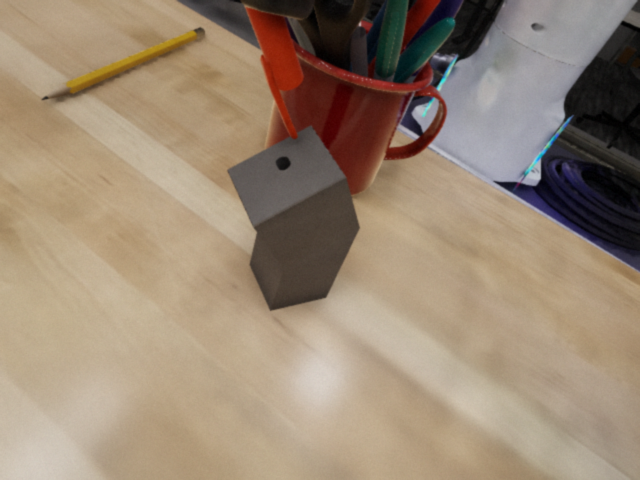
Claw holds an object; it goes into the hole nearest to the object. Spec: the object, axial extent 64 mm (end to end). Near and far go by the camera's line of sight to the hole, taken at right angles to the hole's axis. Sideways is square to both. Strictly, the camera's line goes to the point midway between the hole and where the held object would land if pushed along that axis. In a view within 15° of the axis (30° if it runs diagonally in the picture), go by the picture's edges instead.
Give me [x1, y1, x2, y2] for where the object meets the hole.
[240, 50, 390, 200]
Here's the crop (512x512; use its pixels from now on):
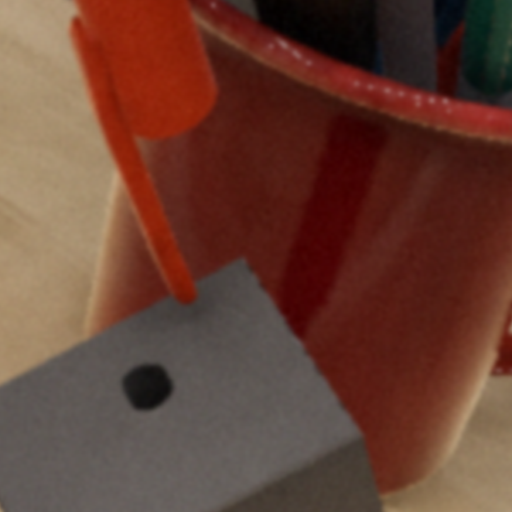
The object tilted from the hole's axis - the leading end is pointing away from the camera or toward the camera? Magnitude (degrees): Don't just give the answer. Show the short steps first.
If it were straight, the object would be seen about 45° from end-on
It's seen about 46° from end-on
Its back end leans 46 - 45 = 1° away from the camera, so its leading end points toward the camera
Answer: Toward, 1°
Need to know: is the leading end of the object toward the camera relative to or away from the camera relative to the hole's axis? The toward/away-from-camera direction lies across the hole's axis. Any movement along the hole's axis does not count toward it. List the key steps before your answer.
Leading end at (186, 298), hole at (147, 386)
Gap along the axis ≈ 1.6 mm
Pushed straight in, it lands at (190, 308)
Its miss has a component of 53.7 px away from the camera
Scale that way ≈ 7.01 px/mm
Offset = 53.7 / 7.01 = 7.7 mm
Answer: Away
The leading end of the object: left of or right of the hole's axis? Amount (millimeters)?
Right, 7.5 mm
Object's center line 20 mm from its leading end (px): (127, 153)
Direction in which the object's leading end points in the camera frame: [0.22, 0.47, 0.86]
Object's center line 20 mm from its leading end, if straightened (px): (129, 155)
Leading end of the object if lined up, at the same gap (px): (143, 376)
